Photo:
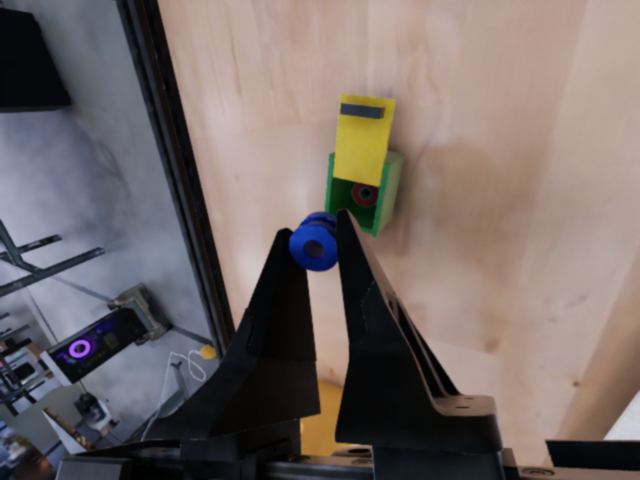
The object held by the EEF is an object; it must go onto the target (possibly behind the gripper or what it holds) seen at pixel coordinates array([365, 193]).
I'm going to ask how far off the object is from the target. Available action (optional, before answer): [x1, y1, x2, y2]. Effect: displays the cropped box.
[270, 120, 440, 290]
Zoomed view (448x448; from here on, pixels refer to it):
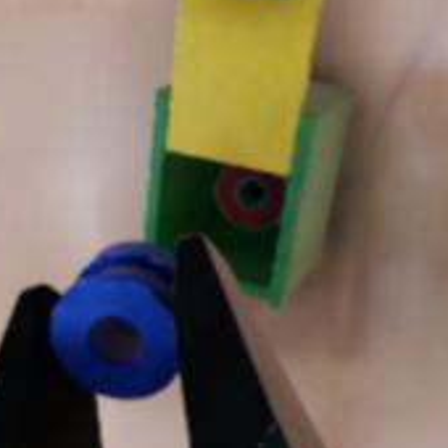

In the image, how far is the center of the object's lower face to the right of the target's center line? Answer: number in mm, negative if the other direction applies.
5.7

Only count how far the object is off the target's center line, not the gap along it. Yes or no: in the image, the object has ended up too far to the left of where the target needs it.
No

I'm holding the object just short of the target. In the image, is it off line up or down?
up

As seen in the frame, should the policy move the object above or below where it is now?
Below

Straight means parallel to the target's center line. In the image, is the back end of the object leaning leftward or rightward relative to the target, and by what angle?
Rightward, 11°

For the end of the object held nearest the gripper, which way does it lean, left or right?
right
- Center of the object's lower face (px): [141, 299]
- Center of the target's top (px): [251, 194]
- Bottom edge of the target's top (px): [248, 232]
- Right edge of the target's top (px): [290, 199]
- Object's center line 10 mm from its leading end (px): [123, 328]
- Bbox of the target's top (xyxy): [213, 154, 291, 232]
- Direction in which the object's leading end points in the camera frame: [0.27, -0.45, 0.85]
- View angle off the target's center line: 25°
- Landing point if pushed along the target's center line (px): [275, 182]
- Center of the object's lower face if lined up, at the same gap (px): [109, 313]
